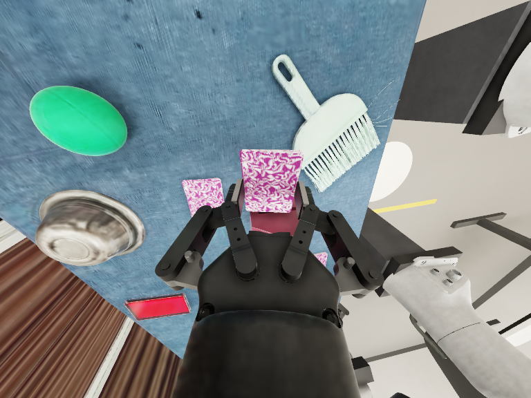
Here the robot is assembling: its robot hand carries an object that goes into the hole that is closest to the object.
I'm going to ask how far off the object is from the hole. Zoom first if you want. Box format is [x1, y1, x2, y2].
[190, 140, 330, 280]
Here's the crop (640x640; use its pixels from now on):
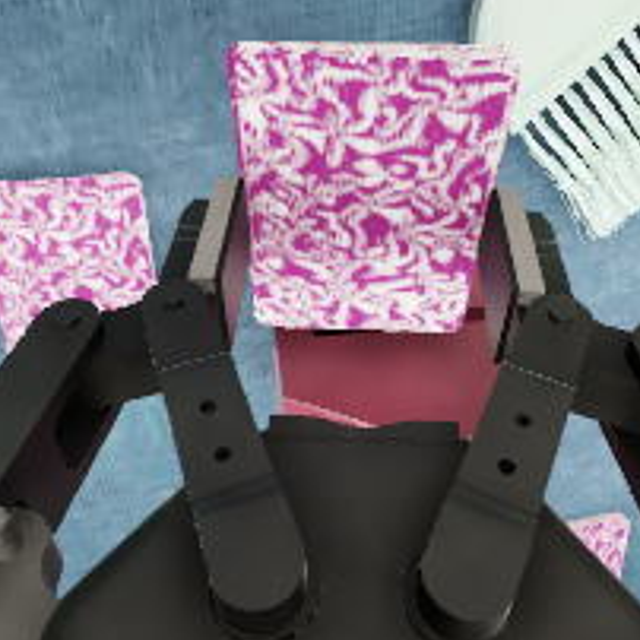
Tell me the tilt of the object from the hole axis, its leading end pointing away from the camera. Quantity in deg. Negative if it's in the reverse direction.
+5.5
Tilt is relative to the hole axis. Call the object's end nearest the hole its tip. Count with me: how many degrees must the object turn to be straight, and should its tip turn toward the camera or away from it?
5.5 degrees, toward the camera.
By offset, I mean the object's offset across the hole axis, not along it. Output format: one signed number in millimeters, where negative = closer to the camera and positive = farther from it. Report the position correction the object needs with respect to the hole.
13.1
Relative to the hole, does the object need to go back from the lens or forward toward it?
Back from the lens, 13.1 mm.
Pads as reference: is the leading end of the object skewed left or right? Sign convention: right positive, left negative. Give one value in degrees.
0.0
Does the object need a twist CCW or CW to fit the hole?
It needs a 10.2° twist CCW.
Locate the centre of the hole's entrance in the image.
(409, 321)
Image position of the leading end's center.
(359, 324)
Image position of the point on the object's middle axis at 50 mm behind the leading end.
(366, 193)
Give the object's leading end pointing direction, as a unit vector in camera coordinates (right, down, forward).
[-0.02, 0.68, 0.74]
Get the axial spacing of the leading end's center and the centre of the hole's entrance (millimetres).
10.1 mm
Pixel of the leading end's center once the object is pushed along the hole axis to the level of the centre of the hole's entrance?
(357, 347)
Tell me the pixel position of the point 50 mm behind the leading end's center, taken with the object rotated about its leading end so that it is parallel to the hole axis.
(367, 181)
